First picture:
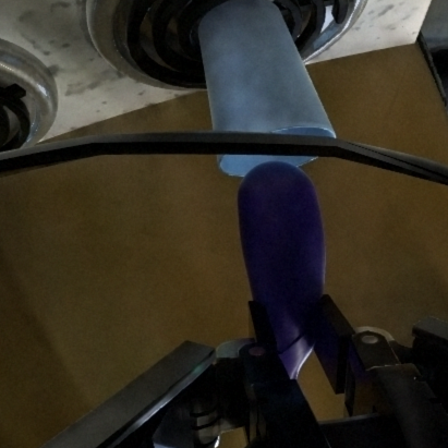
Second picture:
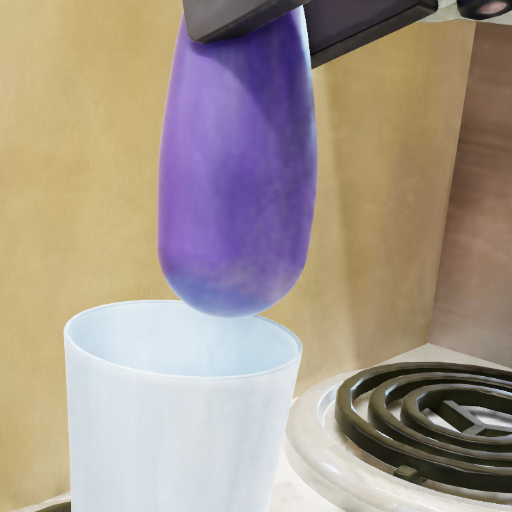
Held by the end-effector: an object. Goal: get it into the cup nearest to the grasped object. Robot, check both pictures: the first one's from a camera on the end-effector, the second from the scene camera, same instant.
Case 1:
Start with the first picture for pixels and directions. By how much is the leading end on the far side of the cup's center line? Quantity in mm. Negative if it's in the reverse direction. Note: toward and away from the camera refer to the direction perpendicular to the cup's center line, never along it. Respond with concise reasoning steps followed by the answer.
The first picture: leading end at [271, 161], cup at [277, 153]
The second picture: leading end at [228, 318], cup at [185, 335]
Let g be the gap along the axis, d the offset away from the first picture's camera, and s the offset to the right in the first picture
s ≈ -3.3 mm
In the first picture it looks 2.0 mm out along the axis: 0.94 g + 0.33 d = 2.0
In the second picture it looks 8.4 mm across the axis (right is positive): -0.8 d - 0.6 s = 8.4
Solving: g = 4.9 mm, d = -8.0 mm
=> -8.0
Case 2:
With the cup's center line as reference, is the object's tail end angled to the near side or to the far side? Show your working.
If it were straight, the object would be seen about 71° from end-on
It's seen about 81° from end-on
Its tail end leans 81 - 71 = 10° to the far side, so its leading end points to the near side
=> far side
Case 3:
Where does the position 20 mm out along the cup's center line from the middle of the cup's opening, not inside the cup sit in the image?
[290, 200]
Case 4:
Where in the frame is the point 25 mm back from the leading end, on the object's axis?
[279, 226]
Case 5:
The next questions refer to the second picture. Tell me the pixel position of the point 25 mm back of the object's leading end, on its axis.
[233, 193]
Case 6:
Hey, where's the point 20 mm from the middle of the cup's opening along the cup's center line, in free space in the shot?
[193, 239]
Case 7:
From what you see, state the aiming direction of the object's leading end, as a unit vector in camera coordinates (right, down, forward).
[-0.04, 0.99, 0.11]
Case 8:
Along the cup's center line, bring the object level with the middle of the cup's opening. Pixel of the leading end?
[226, 342]
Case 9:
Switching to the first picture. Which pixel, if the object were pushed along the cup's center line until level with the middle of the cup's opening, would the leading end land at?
[267, 149]
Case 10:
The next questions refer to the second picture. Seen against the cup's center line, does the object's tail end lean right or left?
left
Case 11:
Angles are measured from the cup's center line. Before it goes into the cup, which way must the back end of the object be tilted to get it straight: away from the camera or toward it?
The back end must be tilted 11° toward the camera.
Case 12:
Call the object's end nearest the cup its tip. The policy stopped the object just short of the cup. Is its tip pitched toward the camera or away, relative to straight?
Its tip is pitched toward the camera.
